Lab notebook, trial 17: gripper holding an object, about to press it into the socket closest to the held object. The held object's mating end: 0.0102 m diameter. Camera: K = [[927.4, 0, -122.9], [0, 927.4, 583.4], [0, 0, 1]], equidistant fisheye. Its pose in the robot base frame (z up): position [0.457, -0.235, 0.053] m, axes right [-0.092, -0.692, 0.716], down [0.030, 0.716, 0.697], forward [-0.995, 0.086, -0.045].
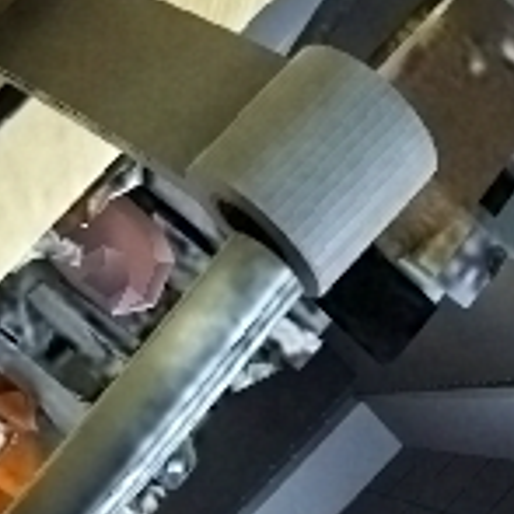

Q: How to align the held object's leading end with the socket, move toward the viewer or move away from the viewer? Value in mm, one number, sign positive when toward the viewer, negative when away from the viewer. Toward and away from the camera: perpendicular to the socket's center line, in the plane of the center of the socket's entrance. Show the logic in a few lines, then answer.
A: Leading end at (269, 261), socket at (252, 234)
Gap along the axis ≈ 2.1 mm
Pushed straight in, it lands at (281, 248)
Its miss has a component of 9.2 px toward the viewer
Scale that way ≈ 2.1 px/mm
Offset = 9.2 / 2.1 = 4.4 mm
Final answer: -4.4

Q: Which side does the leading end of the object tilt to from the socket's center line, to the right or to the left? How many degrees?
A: Left, 4°

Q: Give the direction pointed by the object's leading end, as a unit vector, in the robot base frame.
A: [0.22, -0.97, -0.07]

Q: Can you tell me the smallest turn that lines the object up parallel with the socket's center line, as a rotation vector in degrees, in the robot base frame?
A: [-4, -1, 0]

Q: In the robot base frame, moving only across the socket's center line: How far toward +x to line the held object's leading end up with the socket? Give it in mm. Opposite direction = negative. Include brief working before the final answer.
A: Move to the right ≈ -3.5 mm, along [0.00, 0.00, 1.00]
Move away from the viewer ≈ 4.4 mm, along [-0.98, -0.22, 0.00]
x: -3.5 × 0.0 + 4.4 × -0.98 = -4.3 mm
Final answer: -4.3

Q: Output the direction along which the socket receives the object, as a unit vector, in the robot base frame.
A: [0.22, -0.98, 0.00]

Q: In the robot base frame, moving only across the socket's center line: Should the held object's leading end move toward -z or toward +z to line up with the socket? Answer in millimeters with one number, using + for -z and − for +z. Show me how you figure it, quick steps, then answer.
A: Move to the right ≈ -3.5 mm, along [0.00, 0.00, 1.00]
Move away from the viewer ≈ 4.4 mm, along [-0.98, -0.22, 0.00]
z: -3.5 × 1.0 + 4.4 × 0.0 = -3.5 mm
Final answer: 3.5

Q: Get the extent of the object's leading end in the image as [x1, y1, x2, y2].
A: [234, 230, 304, 291]

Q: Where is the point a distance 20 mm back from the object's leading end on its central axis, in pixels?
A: (159, 394)

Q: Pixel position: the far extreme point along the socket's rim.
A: (245, 242)

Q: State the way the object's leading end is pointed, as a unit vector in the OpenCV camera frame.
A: [0.61, -0.74, -0.30]

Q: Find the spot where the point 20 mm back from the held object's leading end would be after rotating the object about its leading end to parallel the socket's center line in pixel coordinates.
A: (151, 386)

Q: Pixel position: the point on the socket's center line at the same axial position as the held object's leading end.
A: (241, 246)

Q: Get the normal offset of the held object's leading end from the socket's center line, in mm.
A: 5.6 mm
